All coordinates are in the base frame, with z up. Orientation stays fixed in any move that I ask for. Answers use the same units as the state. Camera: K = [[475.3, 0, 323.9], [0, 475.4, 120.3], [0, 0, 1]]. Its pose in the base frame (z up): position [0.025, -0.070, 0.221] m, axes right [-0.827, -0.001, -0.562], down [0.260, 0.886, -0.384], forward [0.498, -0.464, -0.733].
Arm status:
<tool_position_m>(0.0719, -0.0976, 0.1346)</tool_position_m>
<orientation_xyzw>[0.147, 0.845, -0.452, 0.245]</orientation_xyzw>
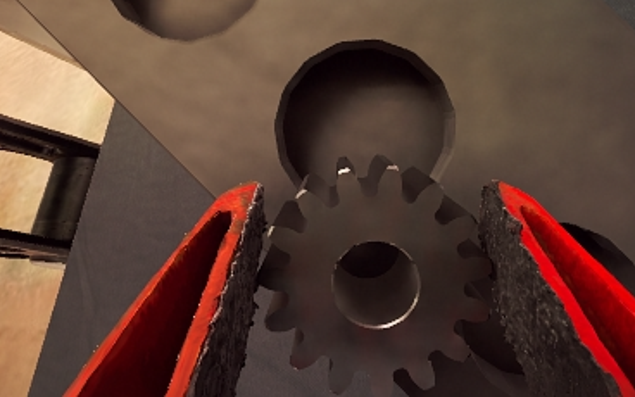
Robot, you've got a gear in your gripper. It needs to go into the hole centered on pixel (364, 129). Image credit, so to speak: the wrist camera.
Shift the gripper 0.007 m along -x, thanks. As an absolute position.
(0.0649, -0.0976, 0.1346)
